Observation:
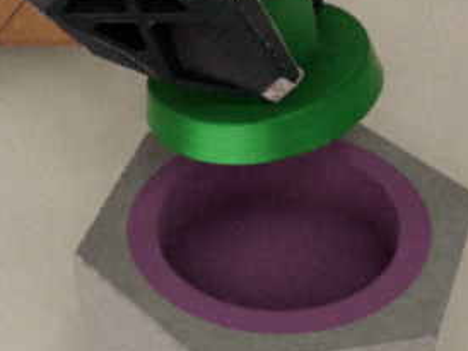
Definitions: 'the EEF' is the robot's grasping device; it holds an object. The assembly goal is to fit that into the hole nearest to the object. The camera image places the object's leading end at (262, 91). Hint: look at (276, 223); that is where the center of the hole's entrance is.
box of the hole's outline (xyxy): [156, 147, 400, 311]
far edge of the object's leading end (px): (263, 27)
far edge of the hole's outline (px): (276, 147)
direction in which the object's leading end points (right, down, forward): [0.25, 0.75, 0.61]
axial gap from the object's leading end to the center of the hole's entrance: 2.08 cm
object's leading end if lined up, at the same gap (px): (277, 132)
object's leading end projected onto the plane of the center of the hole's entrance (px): (262, 182)

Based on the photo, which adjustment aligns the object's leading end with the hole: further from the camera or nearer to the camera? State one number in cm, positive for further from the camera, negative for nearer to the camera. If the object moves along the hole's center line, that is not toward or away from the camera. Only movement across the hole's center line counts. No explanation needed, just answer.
-1.14

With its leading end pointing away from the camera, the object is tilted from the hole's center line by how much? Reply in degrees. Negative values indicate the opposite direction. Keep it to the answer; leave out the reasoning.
-1

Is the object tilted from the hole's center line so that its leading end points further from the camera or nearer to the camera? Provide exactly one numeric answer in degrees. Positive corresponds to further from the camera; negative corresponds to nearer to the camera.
-1

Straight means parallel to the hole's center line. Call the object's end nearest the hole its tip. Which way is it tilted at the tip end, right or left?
right

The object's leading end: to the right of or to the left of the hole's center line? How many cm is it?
left, 0.26 cm
